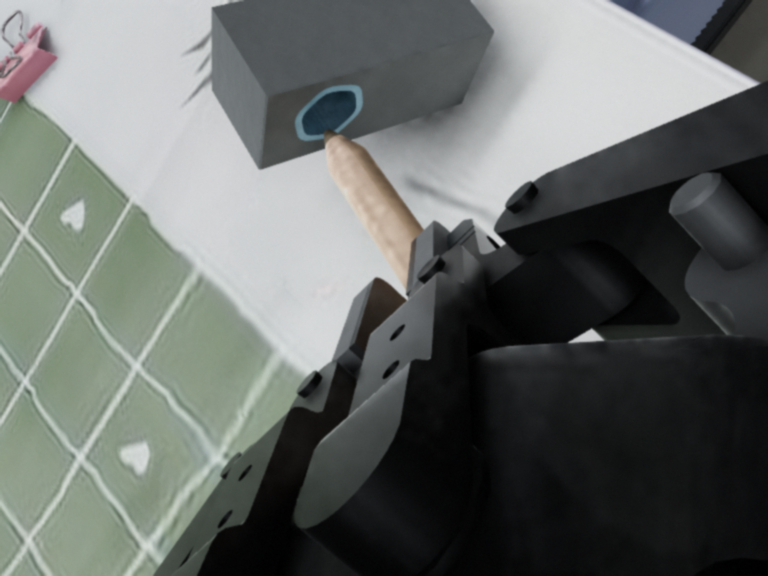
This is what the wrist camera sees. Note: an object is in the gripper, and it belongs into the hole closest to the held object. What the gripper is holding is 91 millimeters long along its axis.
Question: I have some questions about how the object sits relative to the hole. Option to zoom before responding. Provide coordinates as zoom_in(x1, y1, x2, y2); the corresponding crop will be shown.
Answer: zoom_in(240, 40, 500, 300)
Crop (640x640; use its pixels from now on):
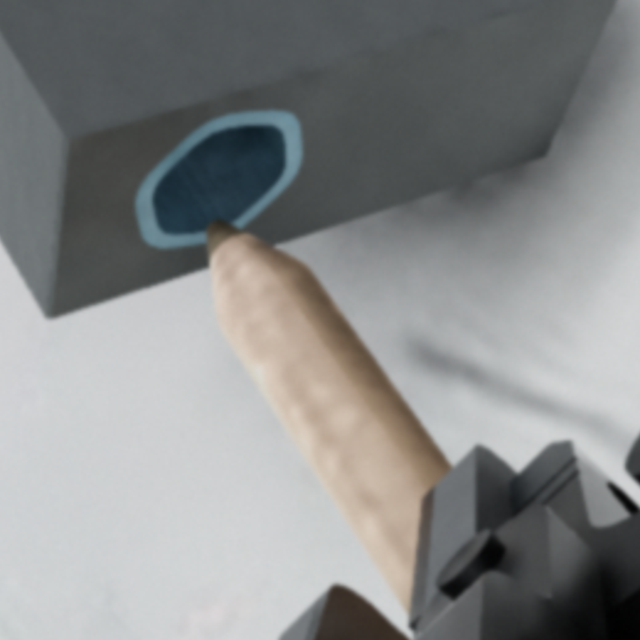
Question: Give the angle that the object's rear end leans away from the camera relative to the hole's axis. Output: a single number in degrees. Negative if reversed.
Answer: -13
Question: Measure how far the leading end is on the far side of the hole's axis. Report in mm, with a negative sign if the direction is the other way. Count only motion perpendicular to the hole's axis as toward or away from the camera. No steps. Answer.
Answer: 3
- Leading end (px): (216, 229)
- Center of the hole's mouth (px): (220, 181)
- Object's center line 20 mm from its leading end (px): (296, 344)
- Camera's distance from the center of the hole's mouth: 19.3 cm
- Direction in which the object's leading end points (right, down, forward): [-0.46, -0.73, 0.51]
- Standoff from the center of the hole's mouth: 3 mm
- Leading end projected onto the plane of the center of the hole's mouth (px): (202, 208)
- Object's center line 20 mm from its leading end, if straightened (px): (304, 366)
